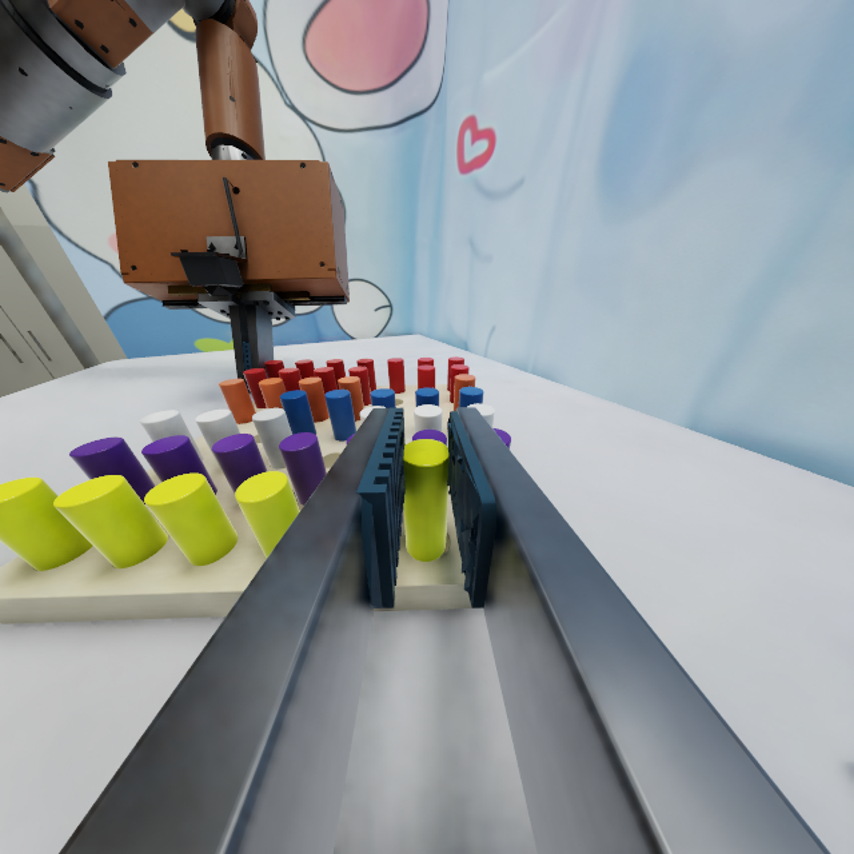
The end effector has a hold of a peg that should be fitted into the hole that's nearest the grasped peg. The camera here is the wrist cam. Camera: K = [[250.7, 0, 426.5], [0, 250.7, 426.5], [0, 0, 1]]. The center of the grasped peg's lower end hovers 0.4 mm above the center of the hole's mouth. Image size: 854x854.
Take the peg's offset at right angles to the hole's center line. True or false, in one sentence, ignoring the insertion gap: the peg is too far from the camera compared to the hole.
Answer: False, it is not too far from the camera.

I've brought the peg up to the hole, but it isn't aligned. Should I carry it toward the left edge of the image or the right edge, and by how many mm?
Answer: The right edge, 1.9 mm

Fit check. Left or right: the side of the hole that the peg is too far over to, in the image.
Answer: Left
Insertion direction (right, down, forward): [0.01, 0.88, 0.48]
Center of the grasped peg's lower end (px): [425, 544]
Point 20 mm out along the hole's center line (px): [430, 501]

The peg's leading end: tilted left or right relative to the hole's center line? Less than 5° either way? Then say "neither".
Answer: neither
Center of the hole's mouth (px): [431, 540]
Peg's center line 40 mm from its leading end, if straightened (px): [423, 453]

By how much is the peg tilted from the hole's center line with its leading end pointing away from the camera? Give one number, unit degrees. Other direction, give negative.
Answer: -1
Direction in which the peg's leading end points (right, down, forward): [0.00, 0.89, 0.46]
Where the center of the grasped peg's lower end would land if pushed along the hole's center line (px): [425, 545]
